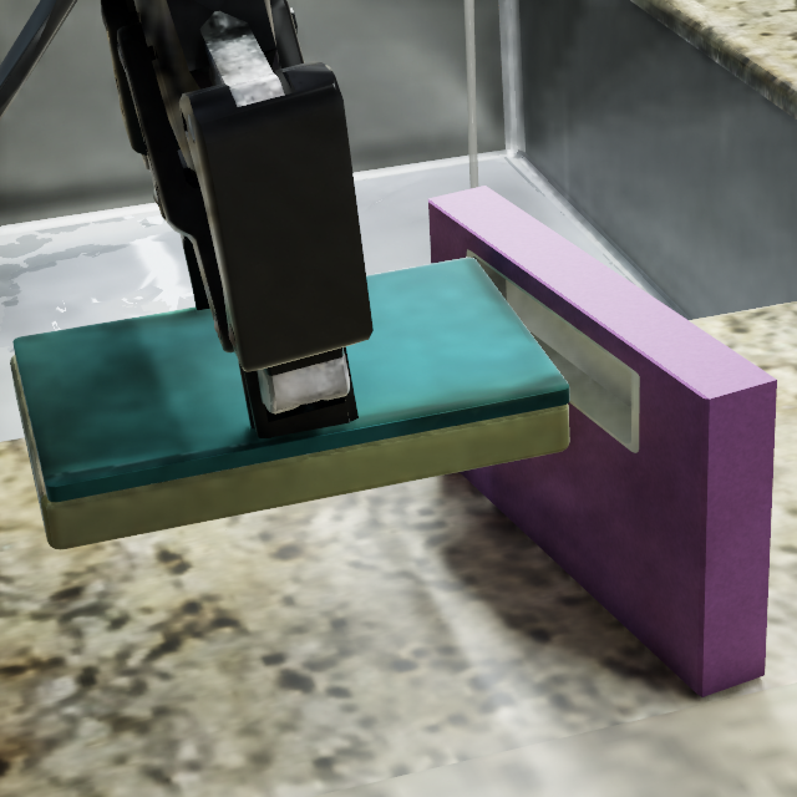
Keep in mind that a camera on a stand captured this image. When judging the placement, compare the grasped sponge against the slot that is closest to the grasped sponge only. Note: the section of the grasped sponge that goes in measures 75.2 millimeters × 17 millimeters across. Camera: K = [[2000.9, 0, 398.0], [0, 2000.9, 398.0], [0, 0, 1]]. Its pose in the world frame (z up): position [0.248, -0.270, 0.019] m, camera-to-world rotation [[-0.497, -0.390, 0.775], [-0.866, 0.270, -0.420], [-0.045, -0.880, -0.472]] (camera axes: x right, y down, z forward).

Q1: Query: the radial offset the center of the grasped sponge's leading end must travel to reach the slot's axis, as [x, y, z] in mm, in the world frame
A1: [4.8, -0.3, -4.1]
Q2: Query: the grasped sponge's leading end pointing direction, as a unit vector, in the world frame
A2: [-0.25, -0.97, 0.02]
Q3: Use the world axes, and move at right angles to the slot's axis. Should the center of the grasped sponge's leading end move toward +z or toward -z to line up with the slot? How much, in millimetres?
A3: 4.1 mm -z
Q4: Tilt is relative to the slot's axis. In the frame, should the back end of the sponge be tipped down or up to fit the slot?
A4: down
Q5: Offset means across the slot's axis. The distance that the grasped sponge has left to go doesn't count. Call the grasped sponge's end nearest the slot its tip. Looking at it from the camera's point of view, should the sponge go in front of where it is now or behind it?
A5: behind
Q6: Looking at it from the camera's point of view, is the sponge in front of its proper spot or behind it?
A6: front
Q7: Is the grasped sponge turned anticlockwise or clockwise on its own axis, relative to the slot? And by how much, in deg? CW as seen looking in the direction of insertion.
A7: 1° clockwise
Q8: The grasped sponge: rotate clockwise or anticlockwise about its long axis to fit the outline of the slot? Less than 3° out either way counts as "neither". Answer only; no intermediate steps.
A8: neither
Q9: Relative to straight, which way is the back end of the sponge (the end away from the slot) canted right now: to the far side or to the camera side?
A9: Far side
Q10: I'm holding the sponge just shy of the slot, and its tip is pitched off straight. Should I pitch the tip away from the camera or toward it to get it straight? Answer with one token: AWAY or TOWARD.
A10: AWAY
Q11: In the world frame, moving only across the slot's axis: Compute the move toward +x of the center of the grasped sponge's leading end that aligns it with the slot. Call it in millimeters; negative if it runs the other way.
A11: 4.8
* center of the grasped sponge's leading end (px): [520, 347]
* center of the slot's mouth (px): [546, 345]
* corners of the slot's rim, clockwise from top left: [469, 253], [631, 371], [631, 448], [472, 322]
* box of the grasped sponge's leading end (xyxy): [472, 253, 574, 451]
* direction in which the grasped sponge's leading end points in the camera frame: [0.96, -0.18, 0.20]
